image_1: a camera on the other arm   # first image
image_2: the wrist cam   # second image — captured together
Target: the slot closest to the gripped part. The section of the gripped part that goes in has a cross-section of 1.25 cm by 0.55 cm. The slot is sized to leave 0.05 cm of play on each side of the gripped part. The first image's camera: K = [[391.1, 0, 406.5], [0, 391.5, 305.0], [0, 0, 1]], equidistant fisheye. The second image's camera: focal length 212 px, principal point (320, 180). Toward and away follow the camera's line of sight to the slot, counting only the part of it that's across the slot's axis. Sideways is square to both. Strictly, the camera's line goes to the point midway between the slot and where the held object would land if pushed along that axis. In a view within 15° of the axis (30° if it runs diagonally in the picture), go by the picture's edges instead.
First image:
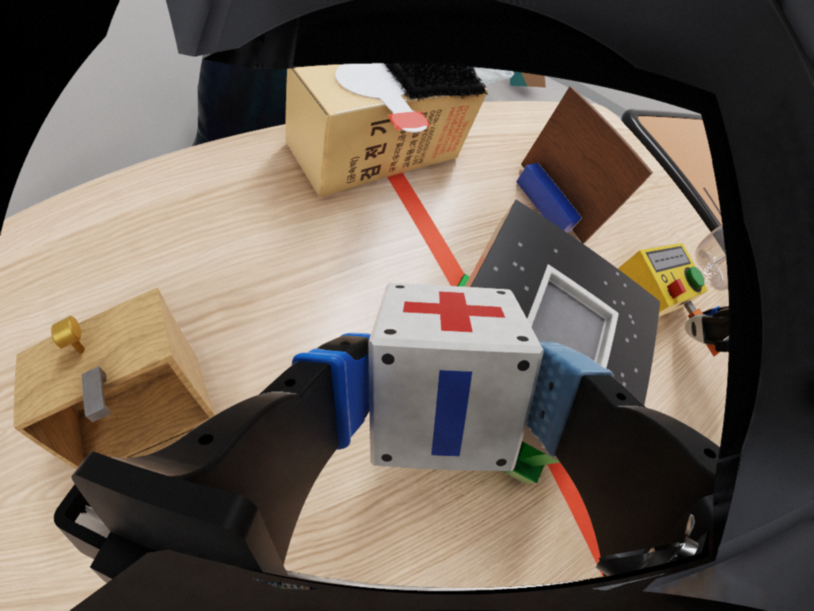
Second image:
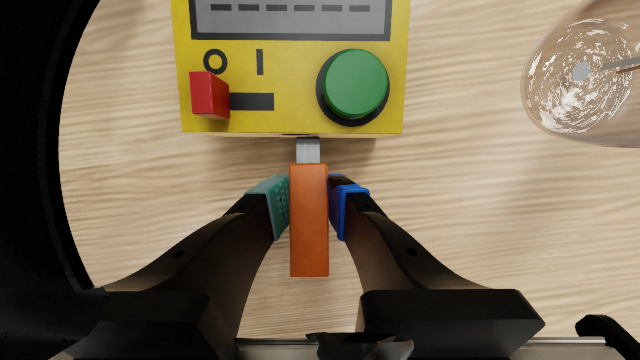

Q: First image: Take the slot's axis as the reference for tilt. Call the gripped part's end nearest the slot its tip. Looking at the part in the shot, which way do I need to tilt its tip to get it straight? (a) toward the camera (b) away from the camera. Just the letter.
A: a
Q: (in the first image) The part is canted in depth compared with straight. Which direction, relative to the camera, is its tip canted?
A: Away from the camera
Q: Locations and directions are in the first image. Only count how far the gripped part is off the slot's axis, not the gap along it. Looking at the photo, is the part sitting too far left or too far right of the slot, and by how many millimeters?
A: Too far right, 5.8 mm
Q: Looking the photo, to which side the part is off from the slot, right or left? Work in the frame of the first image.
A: Right
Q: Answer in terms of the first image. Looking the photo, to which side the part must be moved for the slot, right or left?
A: Left
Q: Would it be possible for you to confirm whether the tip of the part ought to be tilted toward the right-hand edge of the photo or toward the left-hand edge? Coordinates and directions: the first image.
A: It ought to be tilted toward the right-hand edge.
